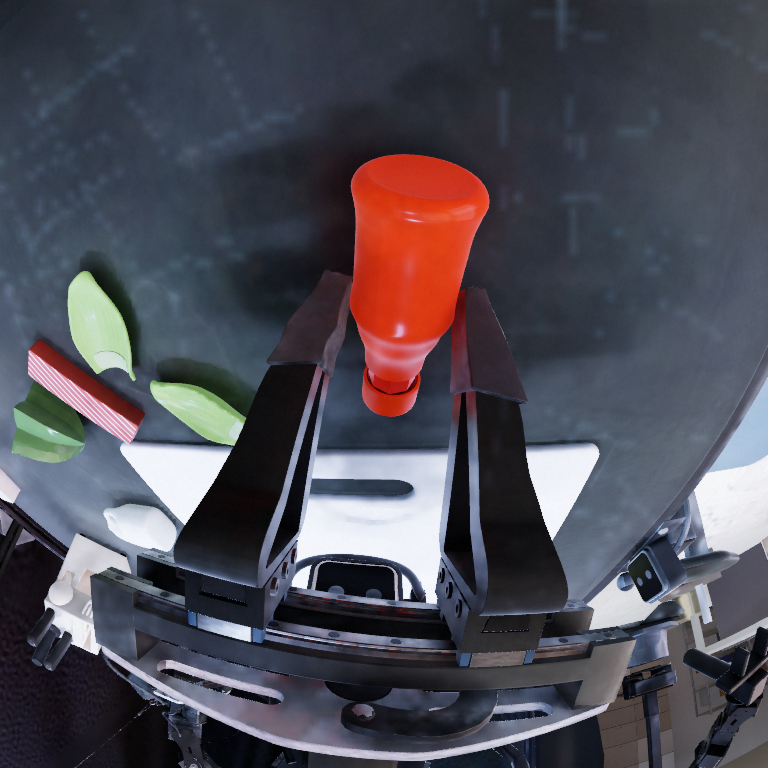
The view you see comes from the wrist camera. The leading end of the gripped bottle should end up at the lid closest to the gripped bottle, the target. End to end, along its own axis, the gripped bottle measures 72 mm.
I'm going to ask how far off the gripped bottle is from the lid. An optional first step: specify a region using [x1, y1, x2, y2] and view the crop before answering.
[290, 240, 510, 460]
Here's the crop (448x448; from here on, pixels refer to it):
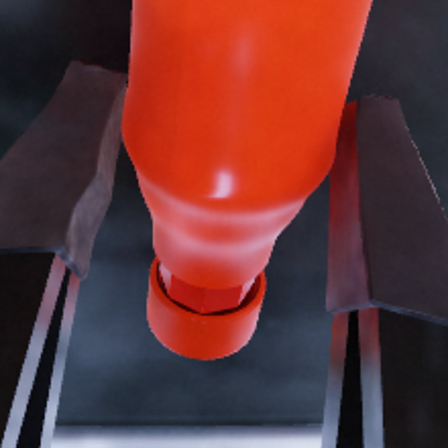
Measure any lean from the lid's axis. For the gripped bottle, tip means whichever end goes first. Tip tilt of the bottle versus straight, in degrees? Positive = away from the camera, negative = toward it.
+5°
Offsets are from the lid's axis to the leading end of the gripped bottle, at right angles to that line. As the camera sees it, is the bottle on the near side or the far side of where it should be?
the near side
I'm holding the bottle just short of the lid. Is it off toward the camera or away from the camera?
It's off toward the camera.
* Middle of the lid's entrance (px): (208, 274)
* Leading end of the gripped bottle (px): (206, 275)
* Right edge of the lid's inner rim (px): (257, 283)
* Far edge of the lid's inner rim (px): (214, 239)
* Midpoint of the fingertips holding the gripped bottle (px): (234, 81)
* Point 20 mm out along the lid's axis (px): (223, 190)
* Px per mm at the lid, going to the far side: 4.3
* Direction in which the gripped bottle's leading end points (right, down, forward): [-0.08, 0.58, 0.81]
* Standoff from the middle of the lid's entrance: 3.8 mm
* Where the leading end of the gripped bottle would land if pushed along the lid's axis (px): (204, 290)
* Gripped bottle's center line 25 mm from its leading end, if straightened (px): (226, 161)
